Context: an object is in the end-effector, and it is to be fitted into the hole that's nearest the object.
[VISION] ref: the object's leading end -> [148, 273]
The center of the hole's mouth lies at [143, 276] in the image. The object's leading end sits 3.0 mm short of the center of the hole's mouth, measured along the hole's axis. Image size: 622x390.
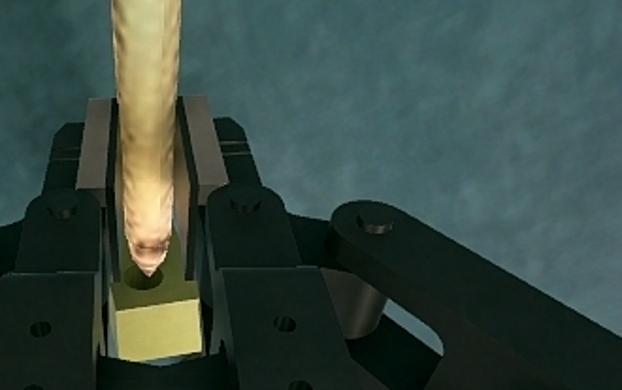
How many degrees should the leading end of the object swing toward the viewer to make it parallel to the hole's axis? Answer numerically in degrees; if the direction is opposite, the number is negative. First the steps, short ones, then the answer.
If it were straight, the object would be seen about 49° from end-on
It's seen about 37° from end-on
Its tail end leans 49 - 37 = 12° toward the viewer, so its leading end points away from the viewer
So: 12
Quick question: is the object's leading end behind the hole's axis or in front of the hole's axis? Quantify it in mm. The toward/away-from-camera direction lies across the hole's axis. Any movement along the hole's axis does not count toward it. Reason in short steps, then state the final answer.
Leading end at [148, 273], hole at [143, 276]
Gap along the axis ≈ 3.0 mm
Pushed straight in, it lands at [148, 281]
Its miss has a component of 4.8 px toward the viewer
Scale that way ≈ 2.13 px/mm
Offset = 4.8 / 2.13 = 2.3 mm
So: In front, 2.3 mm
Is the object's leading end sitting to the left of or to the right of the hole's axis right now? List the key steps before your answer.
Leading end at [148, 273], hole at [143, 276]
Gap along the axis ≈ 3.0 mm
Pushed straight in, it lands at [148, 281]
Its miss has a component of 5.5 px to the right
Scale that way ≈ 3.24 px/mm
Offset = 5.5 / 3.24 = 1.7 mm
So: Right
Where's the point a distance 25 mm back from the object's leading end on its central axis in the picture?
[148, 217]
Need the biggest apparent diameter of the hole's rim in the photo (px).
41 px
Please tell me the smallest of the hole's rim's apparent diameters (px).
26 px
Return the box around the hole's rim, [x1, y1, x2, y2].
[122, 263, 163, 290]
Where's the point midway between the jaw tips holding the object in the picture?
[147, 153]
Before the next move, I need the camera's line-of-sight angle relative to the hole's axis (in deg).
49 degrees
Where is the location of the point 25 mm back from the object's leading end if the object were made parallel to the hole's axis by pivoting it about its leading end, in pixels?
[148, 204]
